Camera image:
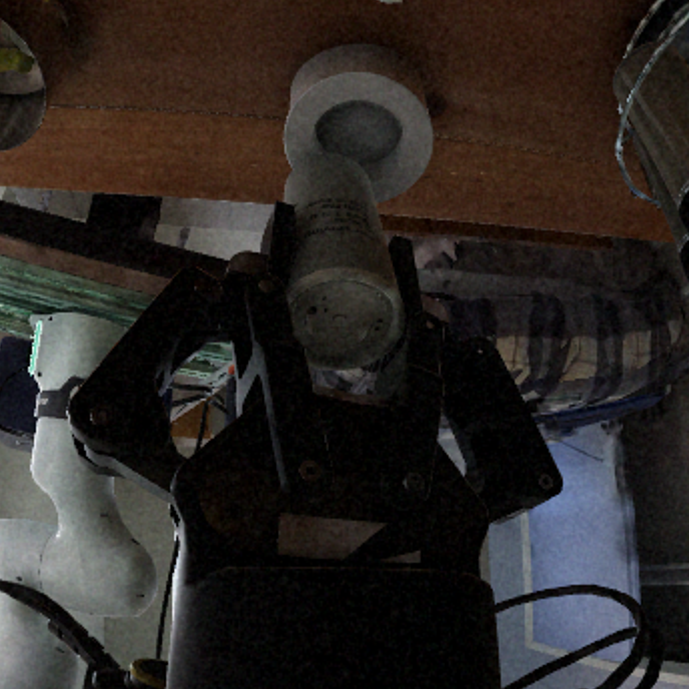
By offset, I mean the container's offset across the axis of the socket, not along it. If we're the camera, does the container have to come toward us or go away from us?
toward us
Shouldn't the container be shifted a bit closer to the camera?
Yes
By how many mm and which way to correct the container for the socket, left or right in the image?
12.6 mm right
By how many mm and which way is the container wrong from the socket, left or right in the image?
12.6 mm left
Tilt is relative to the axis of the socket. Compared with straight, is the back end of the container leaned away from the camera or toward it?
Toward the camera
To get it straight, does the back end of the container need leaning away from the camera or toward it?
Away from the camera
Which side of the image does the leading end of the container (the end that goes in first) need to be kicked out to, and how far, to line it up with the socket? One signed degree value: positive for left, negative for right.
-6.0°
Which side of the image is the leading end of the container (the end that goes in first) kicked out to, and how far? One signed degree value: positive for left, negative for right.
6.0°
